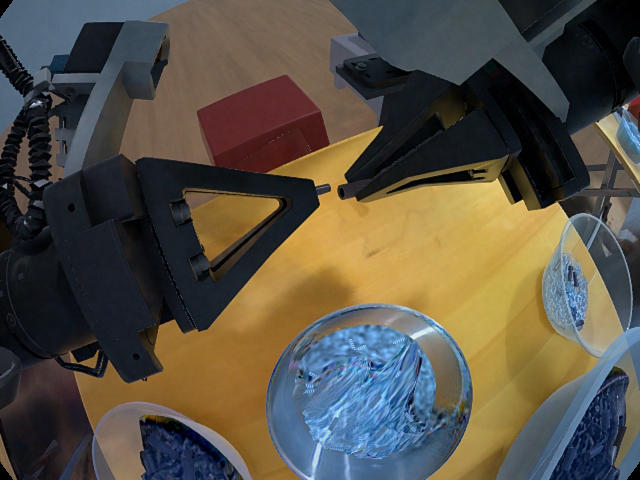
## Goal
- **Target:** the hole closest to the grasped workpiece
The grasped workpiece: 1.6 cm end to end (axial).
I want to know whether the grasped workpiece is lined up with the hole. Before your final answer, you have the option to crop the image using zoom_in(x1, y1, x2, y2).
zoom_in(270, 140, 370, 240)
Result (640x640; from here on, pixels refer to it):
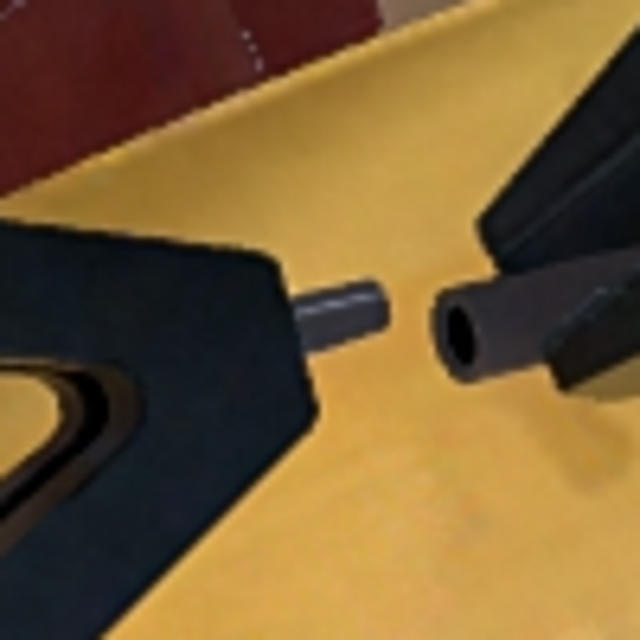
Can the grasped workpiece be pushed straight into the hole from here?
Not yet. Swing the grasped workpiece's rear end 2.7° up in the image, pivoting on its leading end. Move the grasped workpiece 4.2 mm down in the image. Then slide it straight in.
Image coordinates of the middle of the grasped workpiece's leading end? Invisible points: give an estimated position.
(377, 304)
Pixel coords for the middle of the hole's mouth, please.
(457, 337)
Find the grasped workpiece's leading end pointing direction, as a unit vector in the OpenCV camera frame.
[0.88, -0.33, 0.35]
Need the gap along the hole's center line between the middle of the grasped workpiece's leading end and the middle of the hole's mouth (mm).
6.5
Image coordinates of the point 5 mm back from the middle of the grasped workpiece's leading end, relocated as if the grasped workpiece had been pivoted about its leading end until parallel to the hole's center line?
(323, 316)
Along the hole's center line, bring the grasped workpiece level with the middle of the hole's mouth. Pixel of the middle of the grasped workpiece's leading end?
(446, 289)
